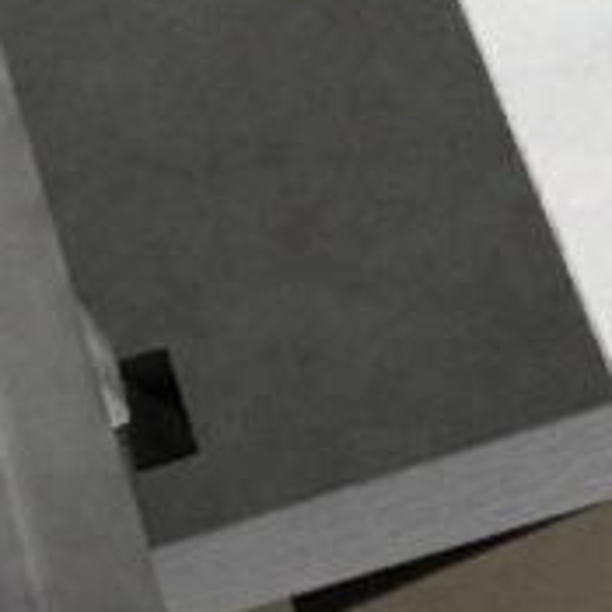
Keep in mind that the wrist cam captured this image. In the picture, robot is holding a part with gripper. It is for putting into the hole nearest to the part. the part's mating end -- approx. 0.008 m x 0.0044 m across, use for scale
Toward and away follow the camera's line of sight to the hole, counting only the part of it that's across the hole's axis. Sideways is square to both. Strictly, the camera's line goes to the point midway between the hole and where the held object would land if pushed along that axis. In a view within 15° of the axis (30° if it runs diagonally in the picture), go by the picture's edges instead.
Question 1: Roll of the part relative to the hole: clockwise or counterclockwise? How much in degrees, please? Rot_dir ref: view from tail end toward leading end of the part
Clockwise, 1 degree
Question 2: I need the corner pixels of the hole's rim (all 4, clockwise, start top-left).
[104, 365], [166, 344], [199, 453], [135, 475]
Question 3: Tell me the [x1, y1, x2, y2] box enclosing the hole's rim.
[104, 344, 199, 475]
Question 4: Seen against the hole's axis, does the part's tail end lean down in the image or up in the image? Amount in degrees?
Up, 3 degrees
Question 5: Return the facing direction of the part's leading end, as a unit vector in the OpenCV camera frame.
[0.41, 0.42, 0.81]
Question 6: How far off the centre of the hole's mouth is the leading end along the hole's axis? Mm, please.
11.9 mm
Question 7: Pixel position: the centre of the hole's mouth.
[151, 409]
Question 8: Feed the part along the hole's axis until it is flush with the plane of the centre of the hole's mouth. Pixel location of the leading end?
[150, 415]
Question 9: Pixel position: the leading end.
[104, 387]
